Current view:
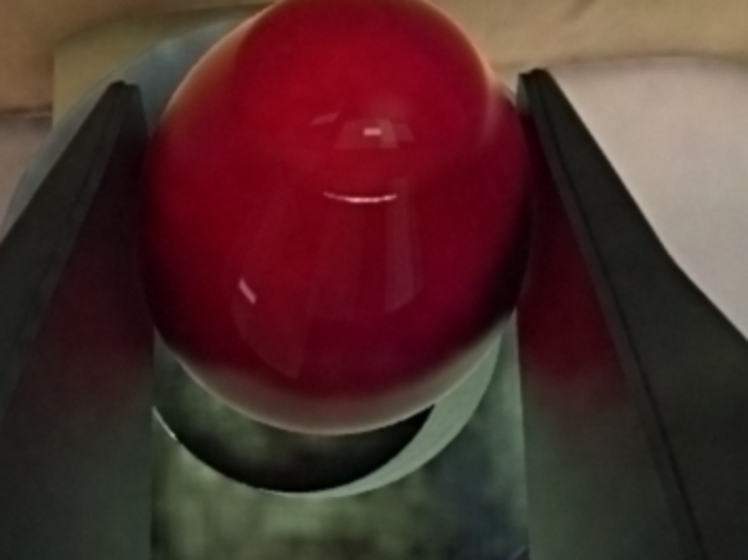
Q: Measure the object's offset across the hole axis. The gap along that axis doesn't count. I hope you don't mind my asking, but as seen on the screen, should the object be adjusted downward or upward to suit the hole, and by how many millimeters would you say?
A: Downward, 4 mm
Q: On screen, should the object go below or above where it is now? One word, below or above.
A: below
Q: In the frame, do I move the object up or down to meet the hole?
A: down
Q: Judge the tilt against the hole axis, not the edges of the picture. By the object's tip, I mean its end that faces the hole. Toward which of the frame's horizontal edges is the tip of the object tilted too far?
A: Toward the bottom edge
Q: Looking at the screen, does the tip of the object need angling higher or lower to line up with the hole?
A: Higher
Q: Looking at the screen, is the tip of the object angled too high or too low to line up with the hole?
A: Too low
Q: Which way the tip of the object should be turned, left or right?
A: It should be turned to the left.
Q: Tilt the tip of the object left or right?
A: Left
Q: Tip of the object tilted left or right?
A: Right
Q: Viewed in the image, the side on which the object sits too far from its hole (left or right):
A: Right
